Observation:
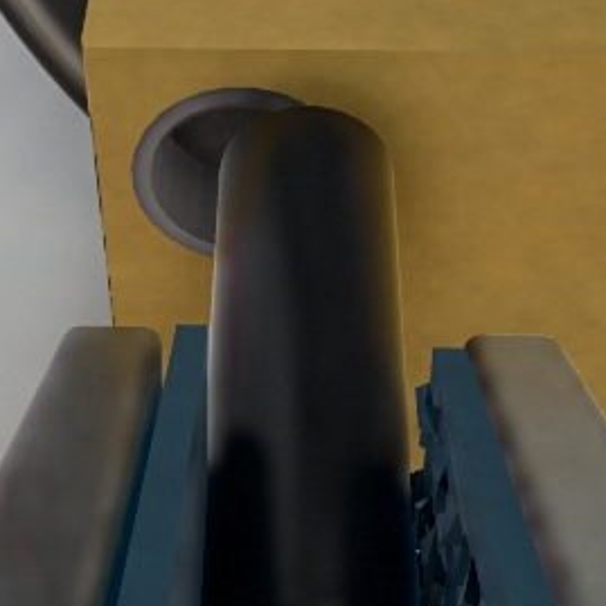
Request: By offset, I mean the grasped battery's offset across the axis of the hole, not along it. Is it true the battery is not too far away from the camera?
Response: Yes
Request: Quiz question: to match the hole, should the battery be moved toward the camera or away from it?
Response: Away from it
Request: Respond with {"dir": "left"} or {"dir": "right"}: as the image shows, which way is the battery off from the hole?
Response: {"dir": "right"}
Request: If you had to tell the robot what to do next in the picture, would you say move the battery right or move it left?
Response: I'd say move it left.
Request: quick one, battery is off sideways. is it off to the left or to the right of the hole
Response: to the right
